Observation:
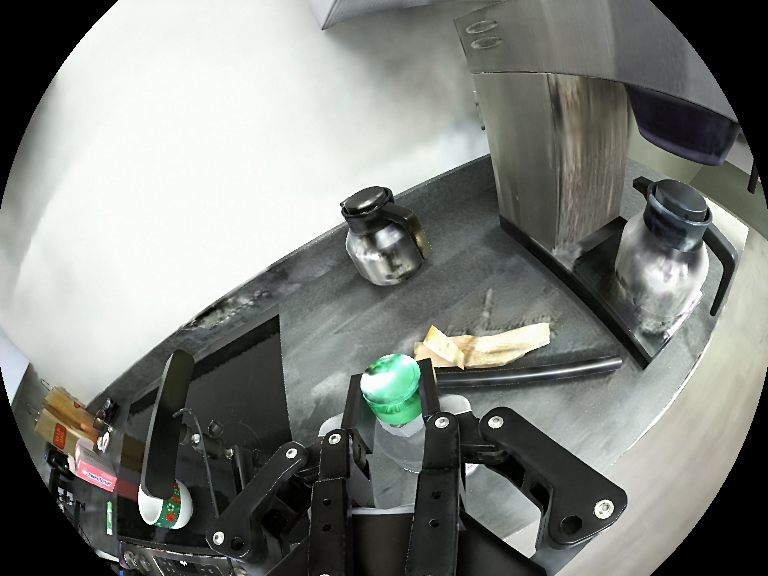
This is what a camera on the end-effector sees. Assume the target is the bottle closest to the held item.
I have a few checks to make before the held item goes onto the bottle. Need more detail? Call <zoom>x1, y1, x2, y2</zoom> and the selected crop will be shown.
<zoom>360, 340, 470, 450</zoom>
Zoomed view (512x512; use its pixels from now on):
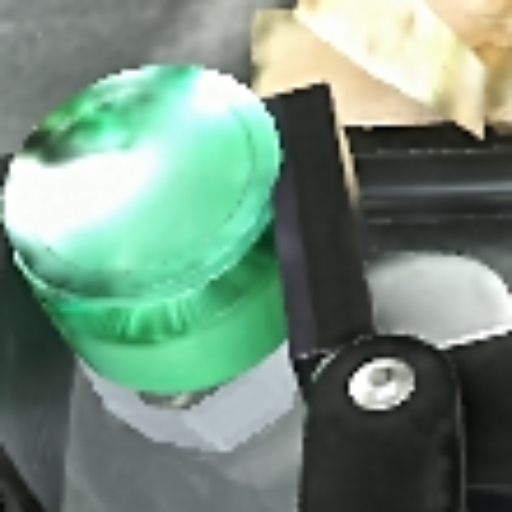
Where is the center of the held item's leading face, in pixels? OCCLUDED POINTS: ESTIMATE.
(186,276)
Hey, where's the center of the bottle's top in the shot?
(171,324)
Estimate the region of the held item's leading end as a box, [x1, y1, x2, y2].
[58, 168, 321, 394]
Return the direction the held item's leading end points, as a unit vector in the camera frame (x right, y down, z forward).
[0.31, 0.80, 0.51]
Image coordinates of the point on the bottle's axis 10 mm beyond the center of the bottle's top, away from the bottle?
(143,297)
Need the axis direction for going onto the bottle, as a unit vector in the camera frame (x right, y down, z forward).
[0.35, 0.66, 0.66]
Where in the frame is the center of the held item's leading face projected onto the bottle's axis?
(149,303)
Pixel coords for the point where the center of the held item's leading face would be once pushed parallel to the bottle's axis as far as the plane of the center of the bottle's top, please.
(207,298)
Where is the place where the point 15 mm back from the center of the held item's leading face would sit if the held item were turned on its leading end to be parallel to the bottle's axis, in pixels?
(142,227)
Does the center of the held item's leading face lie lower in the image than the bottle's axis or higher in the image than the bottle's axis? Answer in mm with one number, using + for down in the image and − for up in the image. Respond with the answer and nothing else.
-2.7
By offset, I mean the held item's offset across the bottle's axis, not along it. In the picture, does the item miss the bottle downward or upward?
It misses upward in the picture.
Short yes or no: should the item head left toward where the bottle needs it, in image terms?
Yes
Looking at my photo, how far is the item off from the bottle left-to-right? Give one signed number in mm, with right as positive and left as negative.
+4.4 mm
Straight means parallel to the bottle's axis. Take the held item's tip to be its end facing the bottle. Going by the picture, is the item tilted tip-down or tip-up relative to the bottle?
tip-down
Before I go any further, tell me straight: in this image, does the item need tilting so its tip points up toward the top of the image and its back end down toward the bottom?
Yes
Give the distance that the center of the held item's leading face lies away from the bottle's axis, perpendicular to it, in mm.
5.1 mm
